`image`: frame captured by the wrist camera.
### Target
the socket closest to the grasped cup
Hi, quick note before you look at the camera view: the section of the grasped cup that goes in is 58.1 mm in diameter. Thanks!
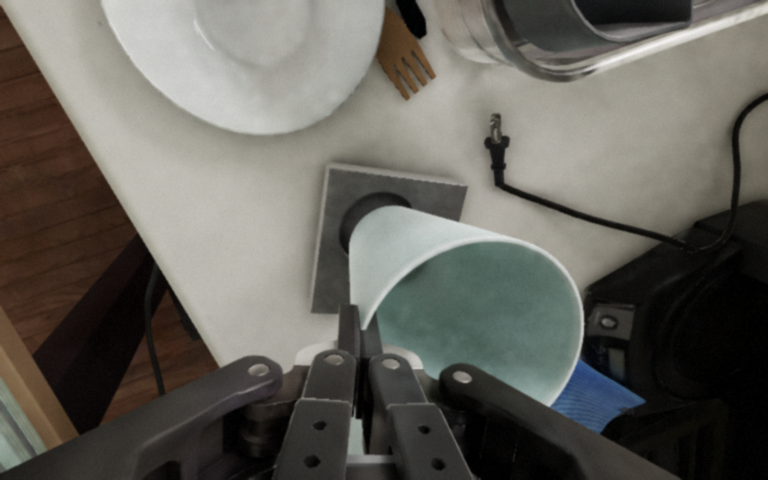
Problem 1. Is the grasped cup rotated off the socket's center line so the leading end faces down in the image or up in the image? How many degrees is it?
down, 5°
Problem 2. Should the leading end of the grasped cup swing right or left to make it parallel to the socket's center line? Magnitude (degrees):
left, 1°
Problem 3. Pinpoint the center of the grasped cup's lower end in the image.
(390,246)
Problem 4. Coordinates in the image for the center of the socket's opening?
(380,232)
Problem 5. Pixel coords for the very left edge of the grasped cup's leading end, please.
(348,250)
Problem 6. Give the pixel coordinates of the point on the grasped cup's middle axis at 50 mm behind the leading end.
(412,274)
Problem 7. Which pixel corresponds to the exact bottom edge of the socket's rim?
(380,269)
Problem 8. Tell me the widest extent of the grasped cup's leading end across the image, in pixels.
84 px
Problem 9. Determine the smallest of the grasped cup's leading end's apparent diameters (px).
77 px
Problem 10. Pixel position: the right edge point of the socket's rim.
(419,228)
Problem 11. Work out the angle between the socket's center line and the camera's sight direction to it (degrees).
24°
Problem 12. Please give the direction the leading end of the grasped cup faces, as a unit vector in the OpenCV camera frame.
[-0.22, -0.29, 0.93]
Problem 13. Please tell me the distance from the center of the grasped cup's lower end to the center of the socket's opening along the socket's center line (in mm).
26.7 mm
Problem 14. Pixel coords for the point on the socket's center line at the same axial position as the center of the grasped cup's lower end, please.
(389,246)
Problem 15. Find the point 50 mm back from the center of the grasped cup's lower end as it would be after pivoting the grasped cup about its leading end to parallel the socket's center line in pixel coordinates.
(413,281)
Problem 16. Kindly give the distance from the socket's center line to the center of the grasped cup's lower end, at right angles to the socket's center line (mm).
1.0 mm
